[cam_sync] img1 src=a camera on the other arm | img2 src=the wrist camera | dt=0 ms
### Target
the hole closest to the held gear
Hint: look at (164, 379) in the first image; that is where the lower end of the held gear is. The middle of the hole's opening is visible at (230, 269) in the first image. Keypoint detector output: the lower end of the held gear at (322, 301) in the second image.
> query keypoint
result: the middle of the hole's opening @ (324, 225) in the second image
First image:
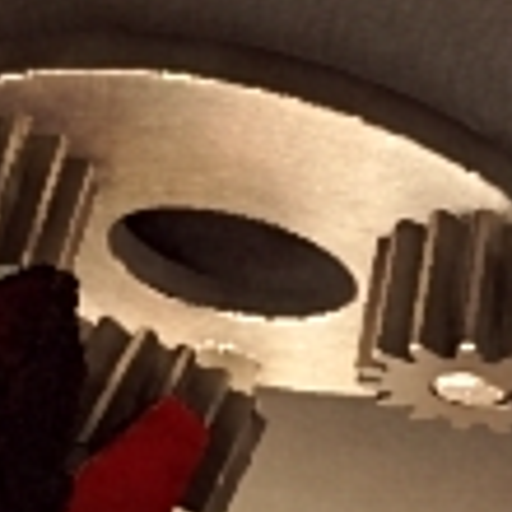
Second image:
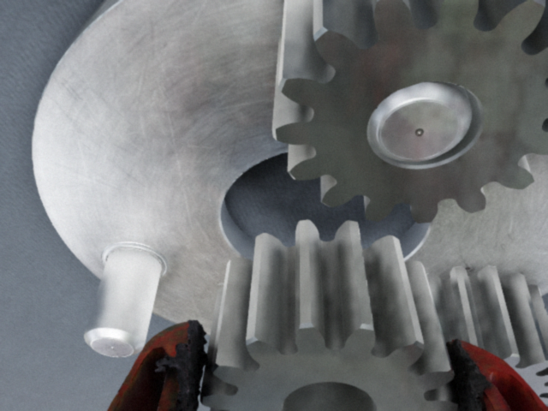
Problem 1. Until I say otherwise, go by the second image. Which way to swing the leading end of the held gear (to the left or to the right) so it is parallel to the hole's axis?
right
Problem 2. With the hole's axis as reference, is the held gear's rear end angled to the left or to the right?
right
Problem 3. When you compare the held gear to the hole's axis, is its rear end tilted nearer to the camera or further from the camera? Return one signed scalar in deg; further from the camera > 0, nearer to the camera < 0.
-13.2
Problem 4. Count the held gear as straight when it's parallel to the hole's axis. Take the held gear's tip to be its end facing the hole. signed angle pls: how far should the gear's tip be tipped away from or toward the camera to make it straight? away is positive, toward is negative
-13.2°
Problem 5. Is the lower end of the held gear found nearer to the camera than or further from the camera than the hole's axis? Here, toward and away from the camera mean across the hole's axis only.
nearer
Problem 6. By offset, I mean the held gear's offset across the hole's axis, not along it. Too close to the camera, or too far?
Too close.
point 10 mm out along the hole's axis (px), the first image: (220, 315)
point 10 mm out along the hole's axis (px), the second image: (324, 258)
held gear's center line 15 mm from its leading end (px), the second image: (325, 361)
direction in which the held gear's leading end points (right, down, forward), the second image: [0.03, -0.58, 0.81]
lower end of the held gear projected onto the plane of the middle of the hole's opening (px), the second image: (321, 205)
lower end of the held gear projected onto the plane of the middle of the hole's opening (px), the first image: (194, 259)
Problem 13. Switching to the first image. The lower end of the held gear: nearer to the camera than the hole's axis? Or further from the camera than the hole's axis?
nearer
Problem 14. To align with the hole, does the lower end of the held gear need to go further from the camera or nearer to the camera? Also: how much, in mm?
1 mm further
